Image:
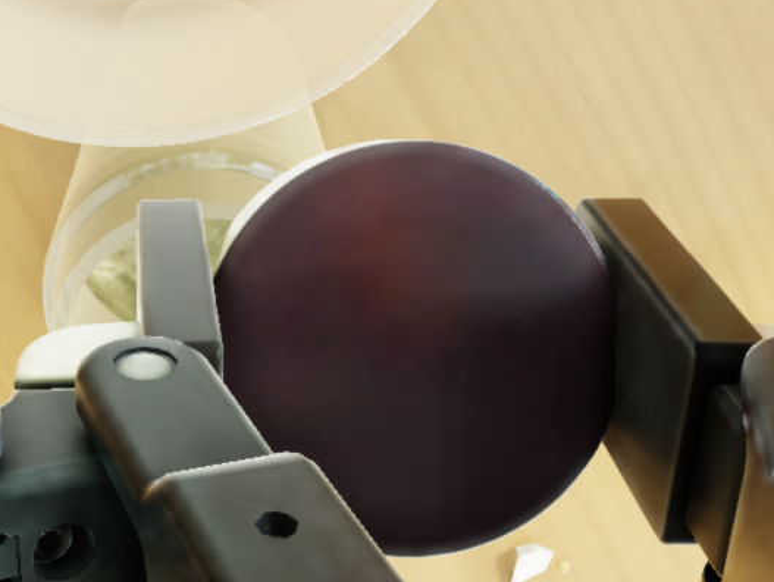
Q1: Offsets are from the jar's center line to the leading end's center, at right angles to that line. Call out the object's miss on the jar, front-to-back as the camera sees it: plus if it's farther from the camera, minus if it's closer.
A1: -3.6 mm
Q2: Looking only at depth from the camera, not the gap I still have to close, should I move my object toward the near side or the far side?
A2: Toward the far side.
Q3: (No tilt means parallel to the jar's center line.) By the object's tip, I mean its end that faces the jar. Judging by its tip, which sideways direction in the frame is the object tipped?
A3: Left
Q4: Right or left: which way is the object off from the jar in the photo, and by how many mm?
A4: Right, 21.3 mm
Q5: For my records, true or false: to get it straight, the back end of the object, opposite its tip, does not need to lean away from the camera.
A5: False
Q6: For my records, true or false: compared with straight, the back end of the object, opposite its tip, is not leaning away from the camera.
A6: True
